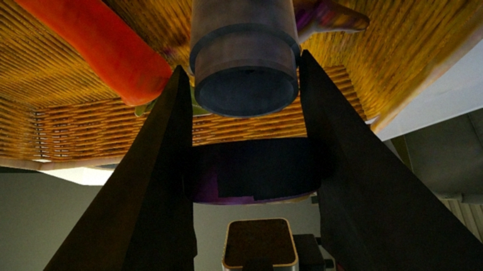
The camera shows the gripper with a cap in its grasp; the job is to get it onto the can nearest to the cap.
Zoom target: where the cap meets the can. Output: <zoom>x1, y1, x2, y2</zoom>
<zoom>150, 20, 350, 220</zoom>
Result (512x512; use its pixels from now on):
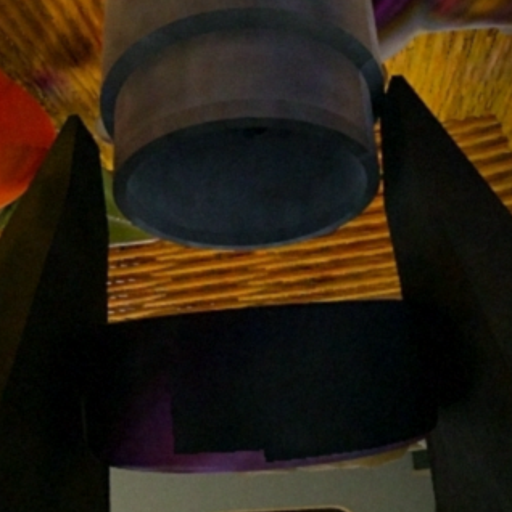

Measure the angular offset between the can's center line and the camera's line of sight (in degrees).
62°

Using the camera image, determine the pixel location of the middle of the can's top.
(246, 198)

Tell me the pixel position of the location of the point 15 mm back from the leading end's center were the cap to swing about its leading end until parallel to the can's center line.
(255, 422)

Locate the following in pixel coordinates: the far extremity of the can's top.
(248, 250)

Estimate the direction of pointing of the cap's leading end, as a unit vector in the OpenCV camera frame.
[-0.08, -0.99, 0.10]

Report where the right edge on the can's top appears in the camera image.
(379, 190)

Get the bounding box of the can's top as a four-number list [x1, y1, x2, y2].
[110, 116, 381, 250]

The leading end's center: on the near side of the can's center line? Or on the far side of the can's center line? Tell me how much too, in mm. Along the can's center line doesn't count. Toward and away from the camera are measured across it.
far side, 3.6 mm

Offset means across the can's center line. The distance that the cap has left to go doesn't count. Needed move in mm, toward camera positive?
3.6 mm

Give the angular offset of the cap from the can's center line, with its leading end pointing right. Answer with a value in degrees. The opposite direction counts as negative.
-2

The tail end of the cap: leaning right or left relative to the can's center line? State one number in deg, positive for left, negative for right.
-2

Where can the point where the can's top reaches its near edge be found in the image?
(242, 116)

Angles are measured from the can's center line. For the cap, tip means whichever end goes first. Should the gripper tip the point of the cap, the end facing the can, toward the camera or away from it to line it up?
Away from it

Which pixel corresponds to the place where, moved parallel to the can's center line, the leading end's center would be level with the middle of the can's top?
(244, 209)

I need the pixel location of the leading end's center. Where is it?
(250, 319)

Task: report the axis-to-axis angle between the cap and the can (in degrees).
13°
